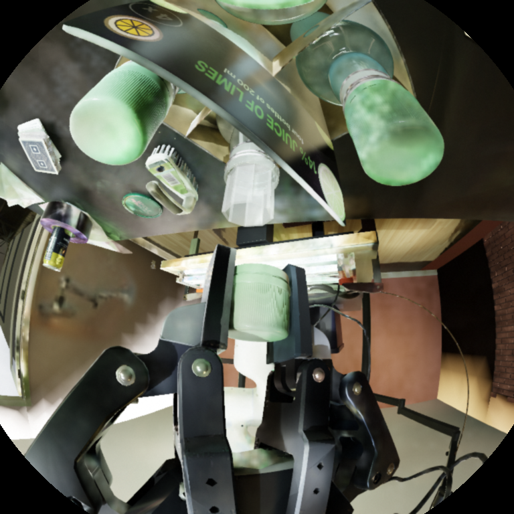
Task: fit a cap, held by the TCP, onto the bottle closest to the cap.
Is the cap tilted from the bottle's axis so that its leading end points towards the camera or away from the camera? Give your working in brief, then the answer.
If it were straight, the cap would be seen about 76° from end-on
It's seen about 64° from end-on
Its rear end leans 76 - 64 = 12° towards the camera, so its leading end points away from the camera
Answer: away
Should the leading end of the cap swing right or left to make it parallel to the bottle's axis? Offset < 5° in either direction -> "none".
none
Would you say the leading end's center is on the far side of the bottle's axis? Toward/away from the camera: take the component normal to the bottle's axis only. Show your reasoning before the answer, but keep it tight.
Leading end at [257, 279], bottle at [247, 214]
Gap along the axis ≈ 23.2 mm
Pushed straight on, it lands at [260, 226]
Its miss has a component of 10.8 px away from the camera
Scale that way ≈ 1.18 px/mm
Offset = 10.8 / 1.18 = 9.2 mm
Answer: yes
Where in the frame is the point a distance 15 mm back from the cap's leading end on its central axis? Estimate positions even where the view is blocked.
[254, 315]
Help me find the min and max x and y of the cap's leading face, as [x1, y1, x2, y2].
[225, 262, 288, 291]
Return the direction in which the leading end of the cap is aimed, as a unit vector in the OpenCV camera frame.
[0.06, -0.84, 0.54]
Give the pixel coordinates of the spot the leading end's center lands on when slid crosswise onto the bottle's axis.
[242, 271]
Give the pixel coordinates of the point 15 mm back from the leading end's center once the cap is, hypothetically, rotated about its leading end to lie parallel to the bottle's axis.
[254, 317]
